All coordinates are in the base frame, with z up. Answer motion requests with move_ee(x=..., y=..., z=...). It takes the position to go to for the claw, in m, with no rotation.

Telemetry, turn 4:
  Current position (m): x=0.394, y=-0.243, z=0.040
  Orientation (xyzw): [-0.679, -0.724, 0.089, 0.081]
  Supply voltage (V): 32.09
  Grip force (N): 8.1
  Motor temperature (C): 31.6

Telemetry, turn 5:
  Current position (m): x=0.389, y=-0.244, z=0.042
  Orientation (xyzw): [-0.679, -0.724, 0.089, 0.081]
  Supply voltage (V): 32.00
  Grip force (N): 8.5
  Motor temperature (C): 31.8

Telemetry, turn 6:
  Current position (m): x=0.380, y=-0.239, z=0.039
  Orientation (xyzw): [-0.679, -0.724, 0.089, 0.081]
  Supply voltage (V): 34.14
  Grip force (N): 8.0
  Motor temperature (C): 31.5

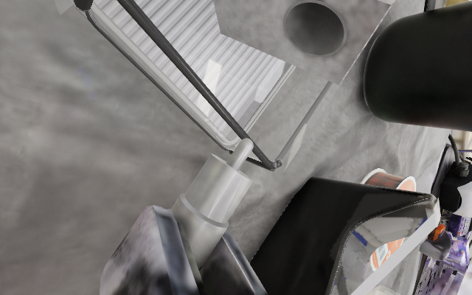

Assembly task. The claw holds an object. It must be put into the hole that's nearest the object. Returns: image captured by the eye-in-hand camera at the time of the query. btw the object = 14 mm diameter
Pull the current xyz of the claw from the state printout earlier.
x=0.380, y=-0.239, z=0.039

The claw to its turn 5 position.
move_ee(x=0.389, y=-0.244, z=0.042)

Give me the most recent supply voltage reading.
34.14 V
